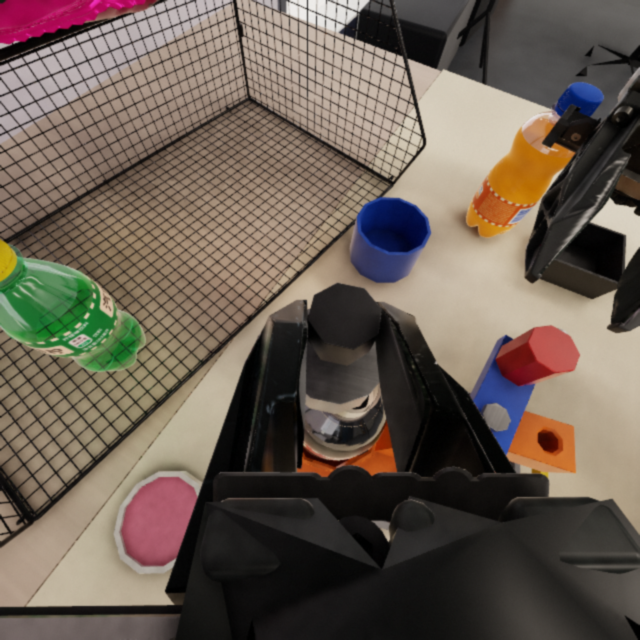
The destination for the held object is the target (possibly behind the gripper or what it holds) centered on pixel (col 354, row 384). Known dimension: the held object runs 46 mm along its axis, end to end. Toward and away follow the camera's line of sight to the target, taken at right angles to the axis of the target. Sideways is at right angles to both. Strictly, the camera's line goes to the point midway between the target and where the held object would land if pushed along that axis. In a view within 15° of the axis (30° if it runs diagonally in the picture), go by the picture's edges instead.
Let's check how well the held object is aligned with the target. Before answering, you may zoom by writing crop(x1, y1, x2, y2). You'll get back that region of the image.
crop(250, 260, 440, 450)
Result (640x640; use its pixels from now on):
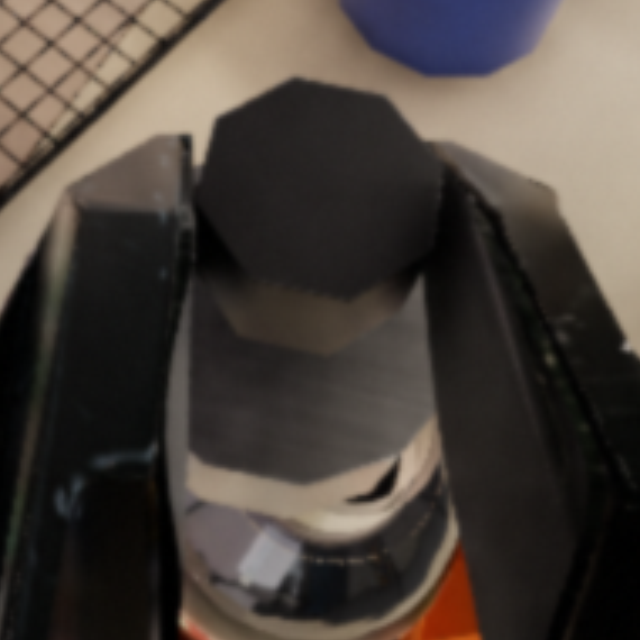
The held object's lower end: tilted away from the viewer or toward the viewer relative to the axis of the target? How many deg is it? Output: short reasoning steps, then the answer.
If it were straight, the held object would be seen about 17° from end-on
It's seen about 19° from end-on
Its rear end leans 19 - 17 = 2° away from the viewer, so its lower end points toward the viewer
So: 2 degrees toward
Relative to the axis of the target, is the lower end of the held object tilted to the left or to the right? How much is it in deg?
1 degree right
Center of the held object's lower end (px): [275, 354]
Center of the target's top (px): [351, 419]
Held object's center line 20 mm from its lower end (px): [291, 295]
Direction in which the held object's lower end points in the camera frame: [-0.05, 0.44, 0.89]
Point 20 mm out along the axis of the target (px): [377, 379]
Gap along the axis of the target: 11.6 mm
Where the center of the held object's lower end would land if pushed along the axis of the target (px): [267, 379]
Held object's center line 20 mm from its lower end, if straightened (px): [292, 300]
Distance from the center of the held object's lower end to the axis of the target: 12.1 mm
